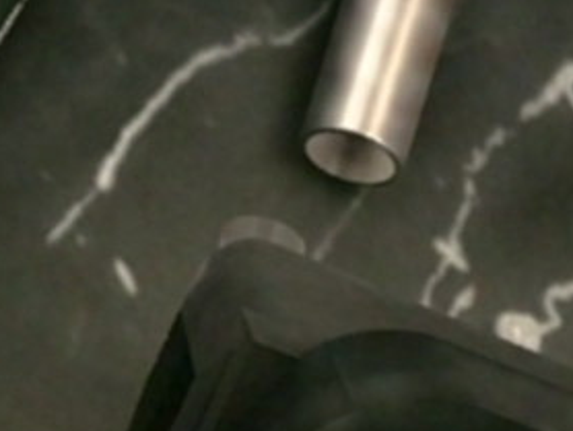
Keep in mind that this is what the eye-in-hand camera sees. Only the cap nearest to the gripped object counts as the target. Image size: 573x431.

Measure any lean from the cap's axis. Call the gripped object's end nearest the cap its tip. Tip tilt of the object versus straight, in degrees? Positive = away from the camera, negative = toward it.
+6°
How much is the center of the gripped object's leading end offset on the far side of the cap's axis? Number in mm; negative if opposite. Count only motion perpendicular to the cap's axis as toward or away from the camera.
-7.3
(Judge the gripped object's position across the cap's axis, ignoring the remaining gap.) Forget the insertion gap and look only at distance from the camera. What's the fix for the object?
Move it away from the camera.
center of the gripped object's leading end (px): (263, 239)
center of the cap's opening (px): (350, 158)
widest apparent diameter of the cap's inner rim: 92 px
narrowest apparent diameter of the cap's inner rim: 43 px
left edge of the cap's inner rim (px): (305, 143)
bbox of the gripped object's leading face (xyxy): [222, 215, 304, 262]
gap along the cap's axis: 16.5 mm
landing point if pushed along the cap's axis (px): (302, 113)
